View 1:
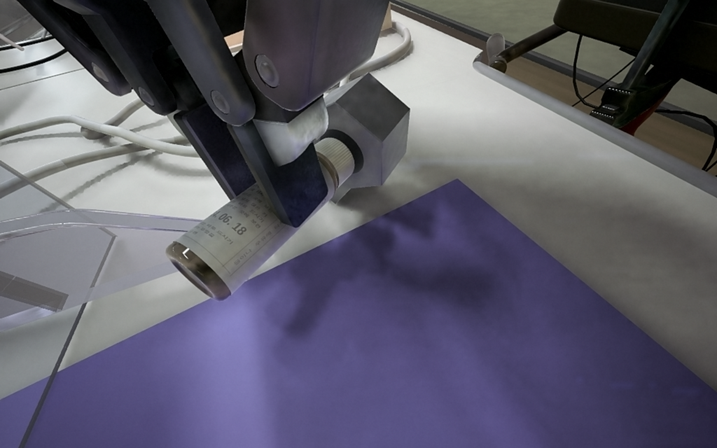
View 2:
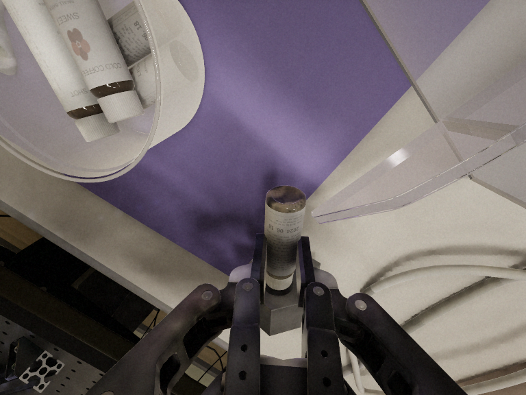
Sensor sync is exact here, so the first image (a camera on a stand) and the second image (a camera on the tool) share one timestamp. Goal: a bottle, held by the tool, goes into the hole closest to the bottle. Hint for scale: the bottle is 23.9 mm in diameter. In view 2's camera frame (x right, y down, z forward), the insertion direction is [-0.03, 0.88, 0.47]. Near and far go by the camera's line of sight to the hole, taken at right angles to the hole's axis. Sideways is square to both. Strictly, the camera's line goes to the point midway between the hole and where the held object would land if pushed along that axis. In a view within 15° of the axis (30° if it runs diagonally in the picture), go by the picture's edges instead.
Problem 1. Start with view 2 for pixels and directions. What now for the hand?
Tilt the bottle's rear end 7° away from the viewer, pivoting on its leading end. Then guide it straight in.
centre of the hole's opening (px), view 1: (341, 152)
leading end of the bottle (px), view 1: (336, 157)
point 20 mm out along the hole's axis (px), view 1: (317, 178)
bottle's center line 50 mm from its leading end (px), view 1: (258, 222)
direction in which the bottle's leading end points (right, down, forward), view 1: [0.53, -0.62, 0.58]
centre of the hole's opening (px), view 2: (277, 282)
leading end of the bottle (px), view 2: (278, 278)
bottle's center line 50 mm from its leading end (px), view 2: (282, 230)
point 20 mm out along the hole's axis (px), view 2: (279, 262)
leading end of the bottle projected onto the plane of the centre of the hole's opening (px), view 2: (278, 282)
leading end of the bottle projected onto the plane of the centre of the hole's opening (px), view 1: (340, 153)
